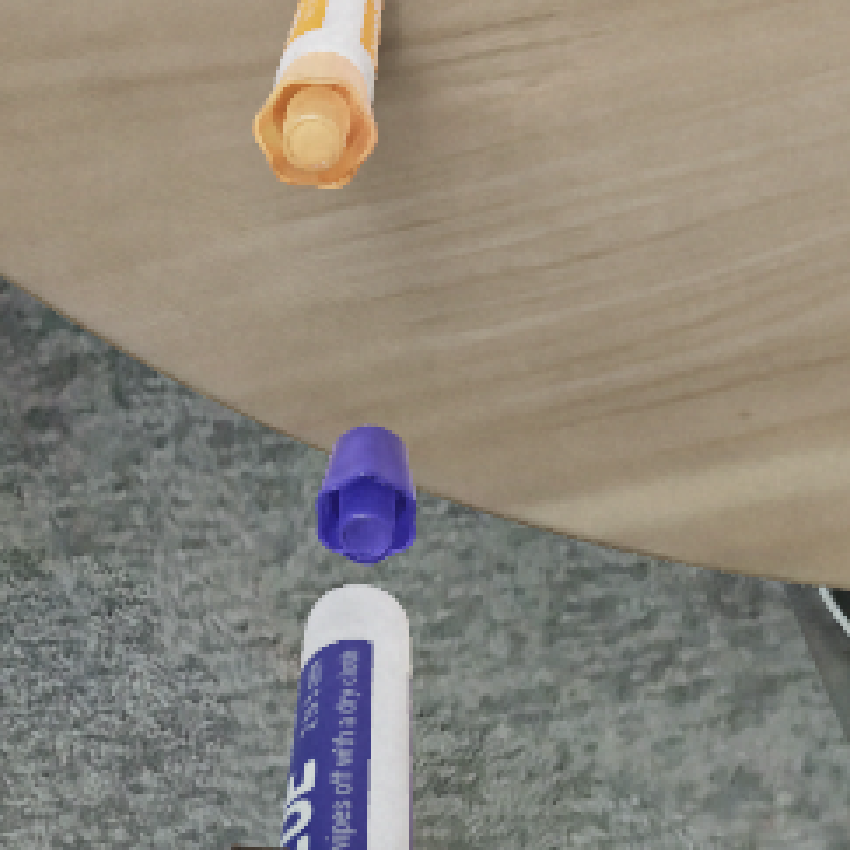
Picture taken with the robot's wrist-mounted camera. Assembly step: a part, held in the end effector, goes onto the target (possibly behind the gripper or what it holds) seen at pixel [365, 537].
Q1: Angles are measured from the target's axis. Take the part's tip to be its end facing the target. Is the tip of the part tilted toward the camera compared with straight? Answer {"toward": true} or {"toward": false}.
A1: {"toward": false}
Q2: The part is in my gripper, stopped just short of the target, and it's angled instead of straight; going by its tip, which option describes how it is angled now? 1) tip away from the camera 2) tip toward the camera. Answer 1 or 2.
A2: 1
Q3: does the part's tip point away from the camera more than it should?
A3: yes
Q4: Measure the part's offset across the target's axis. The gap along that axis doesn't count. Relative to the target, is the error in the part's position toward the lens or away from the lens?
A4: Away from the lens
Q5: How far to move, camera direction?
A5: 2 mm toward the camera.
